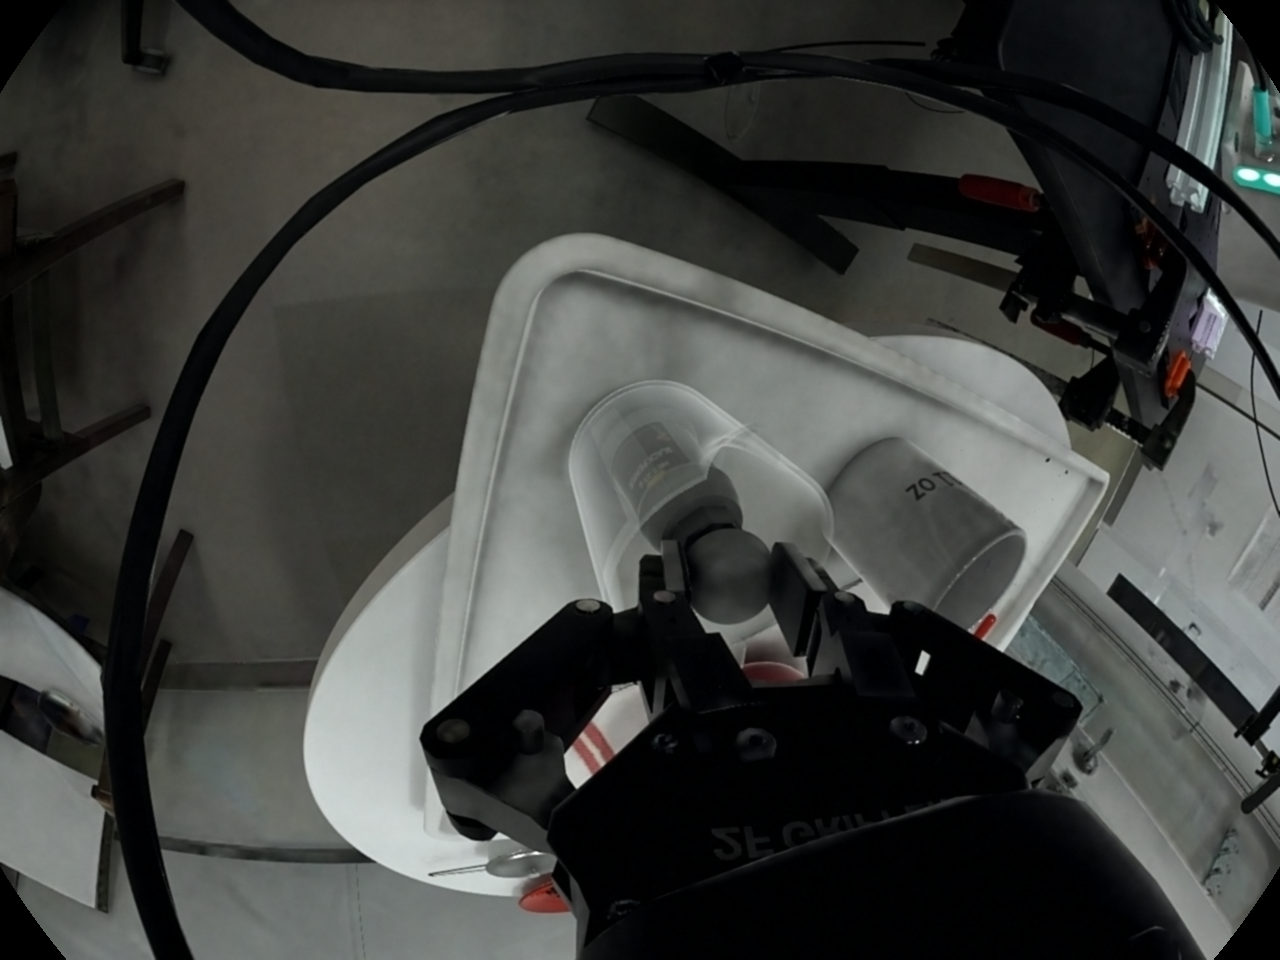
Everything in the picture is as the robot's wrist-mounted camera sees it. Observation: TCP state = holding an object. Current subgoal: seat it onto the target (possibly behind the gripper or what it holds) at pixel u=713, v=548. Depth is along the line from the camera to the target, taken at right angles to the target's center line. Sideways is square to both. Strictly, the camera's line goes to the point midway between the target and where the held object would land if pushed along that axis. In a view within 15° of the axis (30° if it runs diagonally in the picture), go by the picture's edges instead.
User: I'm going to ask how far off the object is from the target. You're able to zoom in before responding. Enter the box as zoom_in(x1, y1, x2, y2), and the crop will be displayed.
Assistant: zoom_in(630, 480, 780, 630)
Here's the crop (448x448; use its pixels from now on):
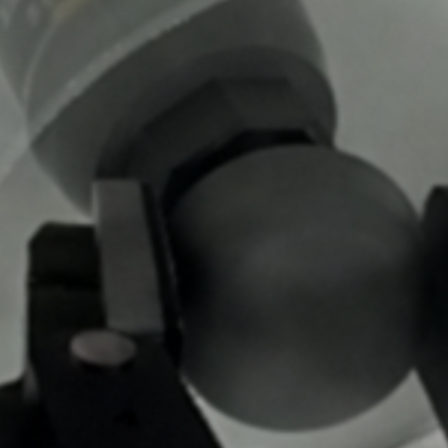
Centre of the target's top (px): [249, 203]
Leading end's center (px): [289, 277]
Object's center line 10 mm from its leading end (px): [304, 318]
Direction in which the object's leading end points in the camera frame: [0.00, -0.27, 0.96]
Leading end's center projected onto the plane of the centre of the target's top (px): [250, 218]
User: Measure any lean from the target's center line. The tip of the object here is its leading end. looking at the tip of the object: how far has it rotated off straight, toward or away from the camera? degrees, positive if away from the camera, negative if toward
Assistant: +23.9°
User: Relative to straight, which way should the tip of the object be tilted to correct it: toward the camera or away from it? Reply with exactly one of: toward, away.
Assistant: toward
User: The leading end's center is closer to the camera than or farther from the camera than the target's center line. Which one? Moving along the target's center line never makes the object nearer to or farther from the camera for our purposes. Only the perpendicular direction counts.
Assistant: Farther
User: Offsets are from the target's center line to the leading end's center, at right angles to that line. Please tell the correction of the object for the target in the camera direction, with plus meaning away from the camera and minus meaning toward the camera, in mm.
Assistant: -2 mm
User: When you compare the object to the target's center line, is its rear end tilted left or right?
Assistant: Left
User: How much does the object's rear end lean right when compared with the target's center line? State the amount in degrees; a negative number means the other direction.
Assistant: -6.2
